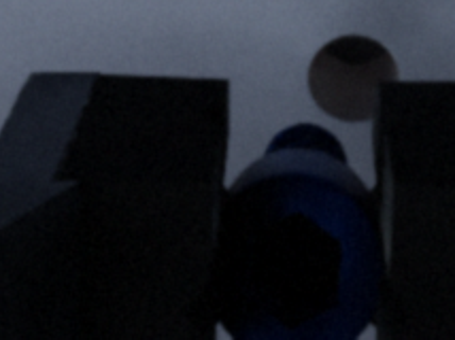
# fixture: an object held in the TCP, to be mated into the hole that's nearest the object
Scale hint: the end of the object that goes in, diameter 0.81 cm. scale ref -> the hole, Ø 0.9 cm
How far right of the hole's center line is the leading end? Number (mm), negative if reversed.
-4.0
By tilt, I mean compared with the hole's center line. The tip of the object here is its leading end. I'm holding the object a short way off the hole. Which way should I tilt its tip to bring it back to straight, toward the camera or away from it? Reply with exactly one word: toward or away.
toward
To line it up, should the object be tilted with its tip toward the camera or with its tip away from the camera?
Tilt it 15° with its tip toward the camera.
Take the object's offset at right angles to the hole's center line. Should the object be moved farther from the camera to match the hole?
No
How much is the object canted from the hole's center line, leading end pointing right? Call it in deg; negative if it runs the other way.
-1
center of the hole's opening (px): (353, 79)
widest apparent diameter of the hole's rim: 89 px
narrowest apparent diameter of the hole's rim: 84 px
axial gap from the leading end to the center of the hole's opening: 11.1 mm
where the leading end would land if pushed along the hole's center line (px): (311, 111)
